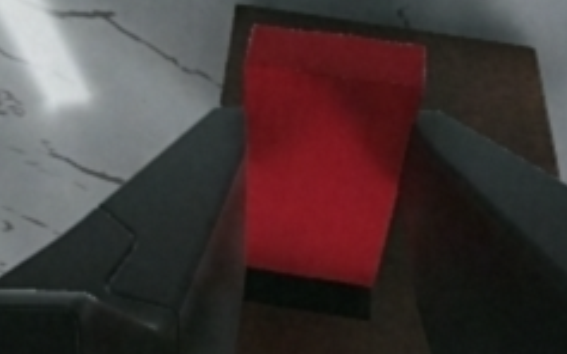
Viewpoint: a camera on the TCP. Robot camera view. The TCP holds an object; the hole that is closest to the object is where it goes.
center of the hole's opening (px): (299, 285)
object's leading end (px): (307, 257)
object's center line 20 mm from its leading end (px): (318, 178)
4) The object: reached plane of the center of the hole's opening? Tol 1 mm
no
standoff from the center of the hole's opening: 7 mm
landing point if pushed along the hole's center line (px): (299, 281)
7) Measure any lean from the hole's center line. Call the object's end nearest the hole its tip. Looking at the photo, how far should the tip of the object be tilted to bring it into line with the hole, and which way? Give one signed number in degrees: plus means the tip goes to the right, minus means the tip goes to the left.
-4°
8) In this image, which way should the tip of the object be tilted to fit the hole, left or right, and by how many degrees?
Left, 4 degrees
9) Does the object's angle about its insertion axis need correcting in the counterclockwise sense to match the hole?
Yes.
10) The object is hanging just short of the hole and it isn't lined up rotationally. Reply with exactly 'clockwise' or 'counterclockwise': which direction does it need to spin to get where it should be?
counterclockwise
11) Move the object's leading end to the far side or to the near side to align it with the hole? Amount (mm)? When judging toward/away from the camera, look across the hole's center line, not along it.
1 mm to the near side
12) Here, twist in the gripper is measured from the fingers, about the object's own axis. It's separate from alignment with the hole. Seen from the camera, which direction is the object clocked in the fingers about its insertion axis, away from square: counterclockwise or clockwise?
clockwise
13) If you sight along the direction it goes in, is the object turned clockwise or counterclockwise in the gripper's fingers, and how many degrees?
Clockwise, 9 degrees
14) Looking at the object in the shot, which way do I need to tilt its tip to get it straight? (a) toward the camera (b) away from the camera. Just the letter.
a
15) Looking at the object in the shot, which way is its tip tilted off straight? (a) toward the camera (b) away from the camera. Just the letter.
b
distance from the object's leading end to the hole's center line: 1 mm
